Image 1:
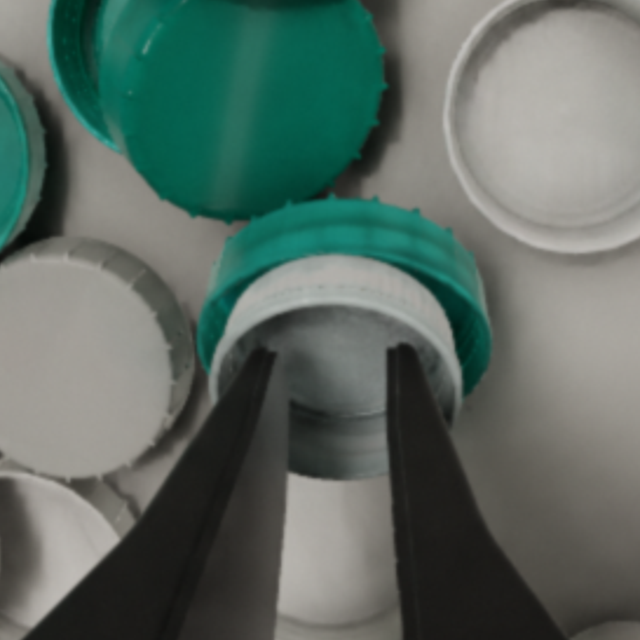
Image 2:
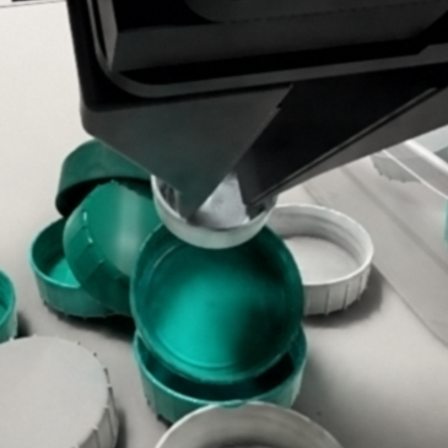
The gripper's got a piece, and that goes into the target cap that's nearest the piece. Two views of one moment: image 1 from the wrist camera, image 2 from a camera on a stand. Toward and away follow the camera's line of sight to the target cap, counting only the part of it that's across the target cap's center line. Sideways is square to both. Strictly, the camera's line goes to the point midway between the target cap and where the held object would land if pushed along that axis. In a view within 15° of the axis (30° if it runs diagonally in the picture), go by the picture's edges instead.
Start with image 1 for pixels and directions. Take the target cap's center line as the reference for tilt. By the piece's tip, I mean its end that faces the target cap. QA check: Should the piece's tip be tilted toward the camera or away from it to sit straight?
The tip should be tilted 10.8° toward the camera.

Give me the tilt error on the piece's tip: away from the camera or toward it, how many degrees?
Away from the camera, 10.8°

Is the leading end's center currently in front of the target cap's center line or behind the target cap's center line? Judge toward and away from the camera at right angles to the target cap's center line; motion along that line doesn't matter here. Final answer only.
In front

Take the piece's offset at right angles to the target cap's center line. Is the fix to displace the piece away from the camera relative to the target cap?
Yes

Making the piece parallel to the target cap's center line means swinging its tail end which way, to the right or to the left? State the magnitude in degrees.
Right, 1.2°

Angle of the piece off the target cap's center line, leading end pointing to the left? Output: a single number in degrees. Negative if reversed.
-1.2
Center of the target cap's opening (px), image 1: (343, 354)
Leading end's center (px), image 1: (339, 337)
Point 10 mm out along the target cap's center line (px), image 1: (340, 415)
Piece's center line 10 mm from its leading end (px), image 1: (334, 398)
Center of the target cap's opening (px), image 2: (217, 288)
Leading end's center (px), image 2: (211, 200)
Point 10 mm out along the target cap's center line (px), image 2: (225, 276)
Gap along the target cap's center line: 11 mm
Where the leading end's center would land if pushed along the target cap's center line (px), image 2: (204, 217)
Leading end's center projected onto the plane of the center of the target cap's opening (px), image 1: (343, 269)
